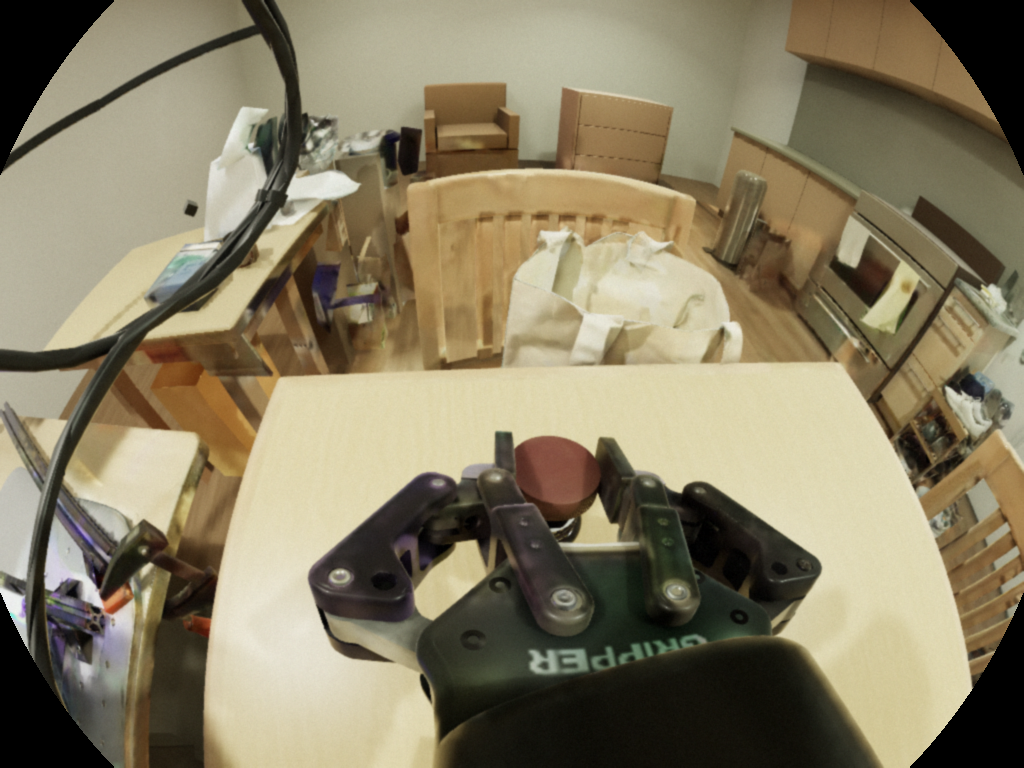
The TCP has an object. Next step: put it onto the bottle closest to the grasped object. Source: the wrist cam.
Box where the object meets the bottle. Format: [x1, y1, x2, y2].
[440, 400, 640, 600]
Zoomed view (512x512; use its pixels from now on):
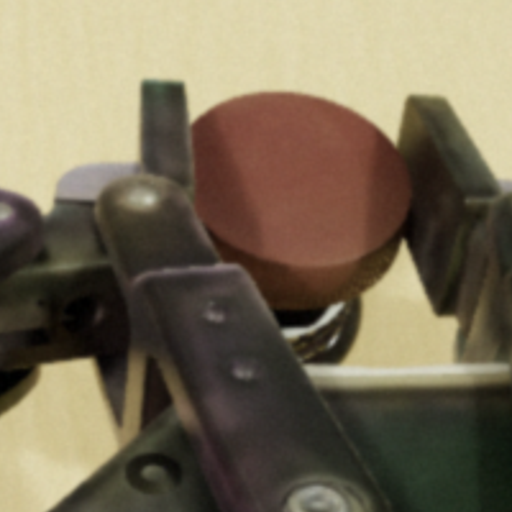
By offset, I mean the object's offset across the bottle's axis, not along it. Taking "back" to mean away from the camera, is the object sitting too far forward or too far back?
too far forward
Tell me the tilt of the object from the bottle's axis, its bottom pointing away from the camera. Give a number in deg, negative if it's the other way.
-14
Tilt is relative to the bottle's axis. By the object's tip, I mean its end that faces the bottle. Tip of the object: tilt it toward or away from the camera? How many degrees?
Away, 14°
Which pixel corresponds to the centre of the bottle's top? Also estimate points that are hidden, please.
(273, 260)
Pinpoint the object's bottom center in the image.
(284, 212)
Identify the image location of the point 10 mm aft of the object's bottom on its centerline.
(294, 174)
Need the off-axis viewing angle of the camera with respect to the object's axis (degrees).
42
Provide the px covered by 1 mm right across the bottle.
4.8
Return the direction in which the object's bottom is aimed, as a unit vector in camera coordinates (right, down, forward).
[-0.10, 0.82, 0.56]
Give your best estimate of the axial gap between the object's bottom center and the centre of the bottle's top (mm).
36.2
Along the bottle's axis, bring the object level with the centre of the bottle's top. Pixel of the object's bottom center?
(262, 292)
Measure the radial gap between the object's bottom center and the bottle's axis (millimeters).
7.8
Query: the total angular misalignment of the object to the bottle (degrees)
14
